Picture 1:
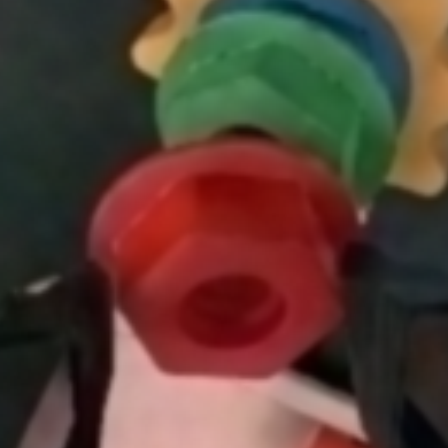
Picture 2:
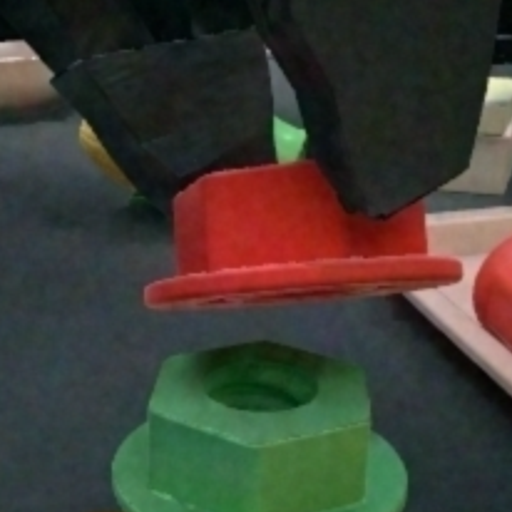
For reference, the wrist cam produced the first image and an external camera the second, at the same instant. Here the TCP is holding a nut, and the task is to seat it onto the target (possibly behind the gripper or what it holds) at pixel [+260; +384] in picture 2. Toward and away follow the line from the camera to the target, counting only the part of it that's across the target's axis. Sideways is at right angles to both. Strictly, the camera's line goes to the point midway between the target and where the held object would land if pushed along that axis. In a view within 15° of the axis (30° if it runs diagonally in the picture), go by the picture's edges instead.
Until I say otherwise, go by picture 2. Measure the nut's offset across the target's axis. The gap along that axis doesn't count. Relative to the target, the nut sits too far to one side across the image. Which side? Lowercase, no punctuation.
right

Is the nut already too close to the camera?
No

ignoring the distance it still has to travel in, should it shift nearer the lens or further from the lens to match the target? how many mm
nearer the lens, 2.8 mm

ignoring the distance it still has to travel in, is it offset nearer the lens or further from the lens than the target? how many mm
further from the lens, 2.8 mm

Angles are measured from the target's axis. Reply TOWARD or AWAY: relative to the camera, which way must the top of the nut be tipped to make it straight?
TOWARD

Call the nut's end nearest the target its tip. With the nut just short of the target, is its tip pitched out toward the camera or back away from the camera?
Out toward the camera

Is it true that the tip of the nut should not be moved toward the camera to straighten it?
Yes

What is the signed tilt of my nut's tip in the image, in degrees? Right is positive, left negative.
6°
